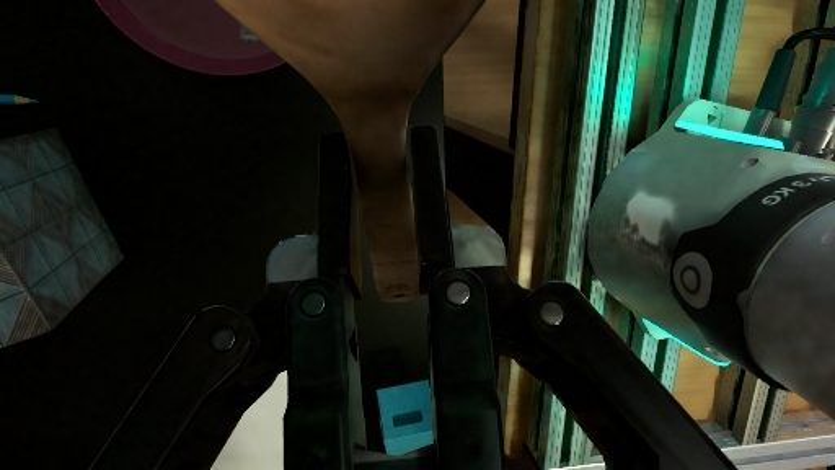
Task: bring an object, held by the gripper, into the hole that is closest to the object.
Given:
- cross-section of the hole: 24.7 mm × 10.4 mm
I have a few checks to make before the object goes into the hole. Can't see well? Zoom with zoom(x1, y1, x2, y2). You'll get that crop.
zoom(260, 110, 620, 470)
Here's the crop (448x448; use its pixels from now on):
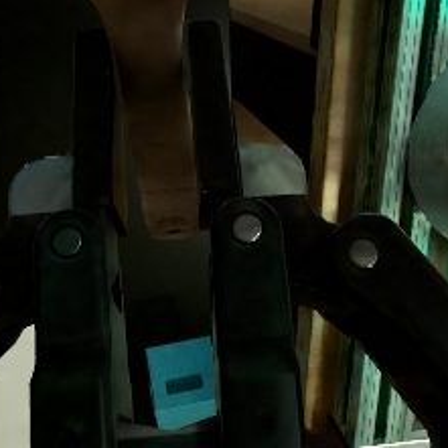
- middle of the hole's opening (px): (183, 384)
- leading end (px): (175, 231)
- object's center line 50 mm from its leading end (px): (171, 207)
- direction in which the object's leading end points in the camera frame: [0.00, 0.29, 0.96]

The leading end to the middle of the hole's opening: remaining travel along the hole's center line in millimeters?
Hard to tell from this far: roughly 159 to 207 mm. A closer look would help.
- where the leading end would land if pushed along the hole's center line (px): (184, 386)
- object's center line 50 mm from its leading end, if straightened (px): (170, 161)

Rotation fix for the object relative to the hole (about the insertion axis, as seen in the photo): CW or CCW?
CCW

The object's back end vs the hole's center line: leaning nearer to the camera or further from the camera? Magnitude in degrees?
nearer, 24°
